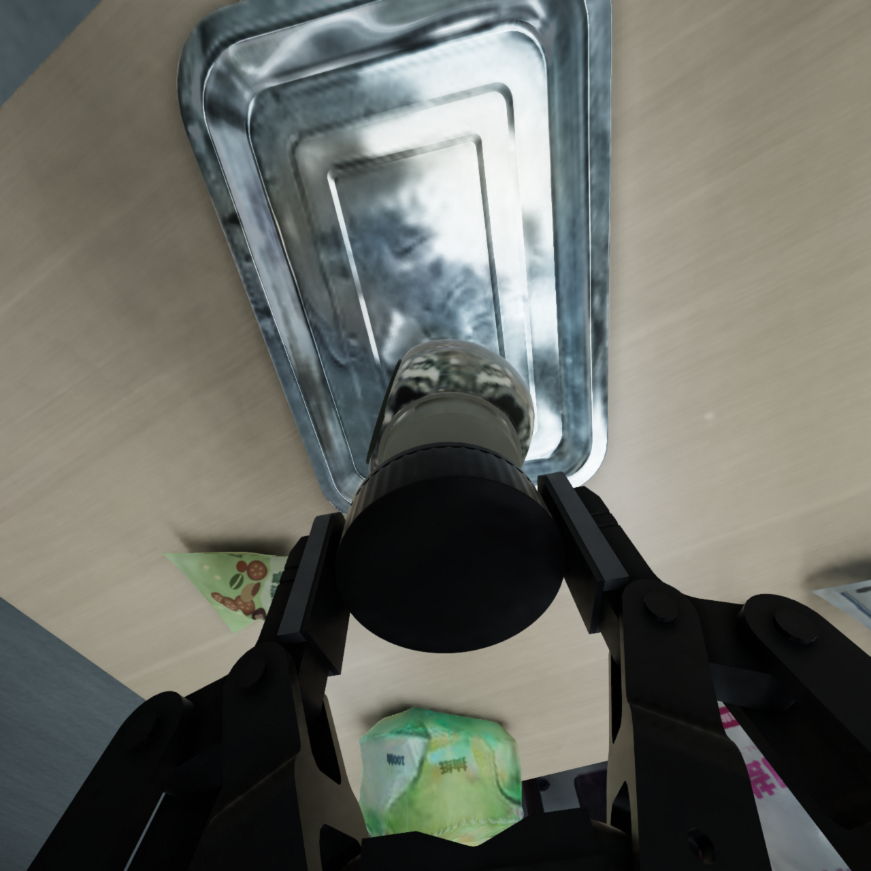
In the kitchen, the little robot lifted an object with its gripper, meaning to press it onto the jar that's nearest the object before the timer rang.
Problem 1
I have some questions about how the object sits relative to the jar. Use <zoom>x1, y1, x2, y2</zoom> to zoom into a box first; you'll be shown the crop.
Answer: <zoom>310, 380, 590, 660</zoom>
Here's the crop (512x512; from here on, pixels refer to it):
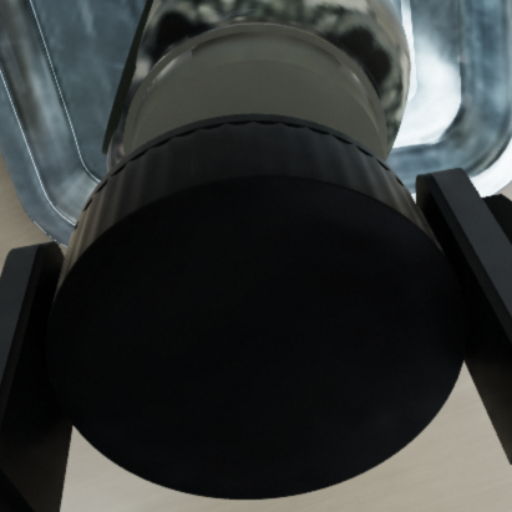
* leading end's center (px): [248, 274]
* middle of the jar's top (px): [257, 180]
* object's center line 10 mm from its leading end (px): [252, 314]
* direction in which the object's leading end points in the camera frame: [-0.04, -0.38, 0.92]
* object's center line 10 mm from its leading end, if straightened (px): [249, 314]
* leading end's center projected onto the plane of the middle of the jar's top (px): [247, 197]
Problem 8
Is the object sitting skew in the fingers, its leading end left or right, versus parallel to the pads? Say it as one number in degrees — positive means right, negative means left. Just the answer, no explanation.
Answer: 0
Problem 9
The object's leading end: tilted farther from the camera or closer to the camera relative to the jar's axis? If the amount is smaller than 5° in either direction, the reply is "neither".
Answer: neither
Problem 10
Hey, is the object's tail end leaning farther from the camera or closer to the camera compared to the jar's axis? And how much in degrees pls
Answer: 0°
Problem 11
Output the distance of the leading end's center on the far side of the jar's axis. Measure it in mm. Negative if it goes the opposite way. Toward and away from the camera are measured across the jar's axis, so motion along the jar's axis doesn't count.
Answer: +4
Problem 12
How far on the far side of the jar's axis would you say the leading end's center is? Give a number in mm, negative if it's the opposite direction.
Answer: +4
